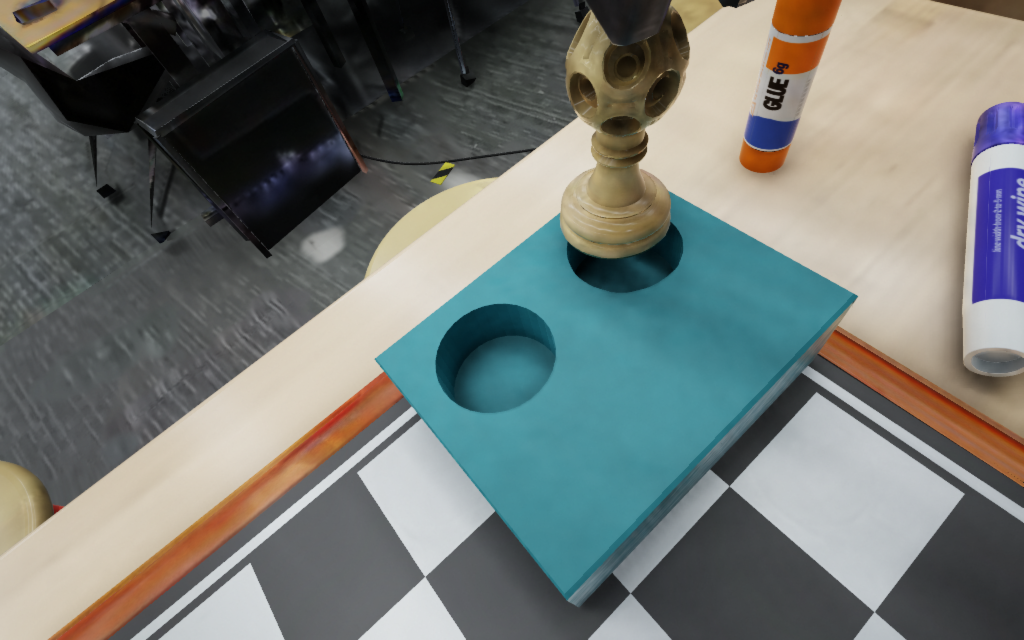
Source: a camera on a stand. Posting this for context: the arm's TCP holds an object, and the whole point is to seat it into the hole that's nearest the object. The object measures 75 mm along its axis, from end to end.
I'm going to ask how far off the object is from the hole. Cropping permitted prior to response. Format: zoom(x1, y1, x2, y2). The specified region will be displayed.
zoom(420, 0, 840, 420)
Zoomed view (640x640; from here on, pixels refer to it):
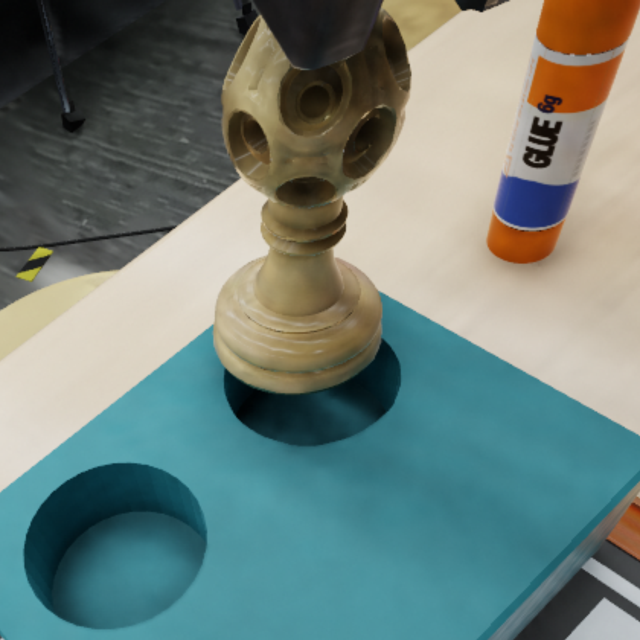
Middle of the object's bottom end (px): [295, 336]
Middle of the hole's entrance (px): [309, 374]
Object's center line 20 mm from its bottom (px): [300, 247]
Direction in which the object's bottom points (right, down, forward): [0.12, 0.57, 0.81]
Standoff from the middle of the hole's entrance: 7 mm
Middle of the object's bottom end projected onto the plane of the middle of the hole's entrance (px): [295, 361]
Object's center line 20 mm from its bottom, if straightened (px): [293, 252]

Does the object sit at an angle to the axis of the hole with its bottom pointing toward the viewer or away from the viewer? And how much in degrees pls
3° toward

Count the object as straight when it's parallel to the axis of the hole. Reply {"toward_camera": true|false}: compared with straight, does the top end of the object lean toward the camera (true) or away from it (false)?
{"toward_camera": false}

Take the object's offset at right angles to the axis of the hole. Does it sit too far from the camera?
Yes.

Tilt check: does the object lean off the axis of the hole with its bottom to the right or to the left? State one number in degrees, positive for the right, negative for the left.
-3
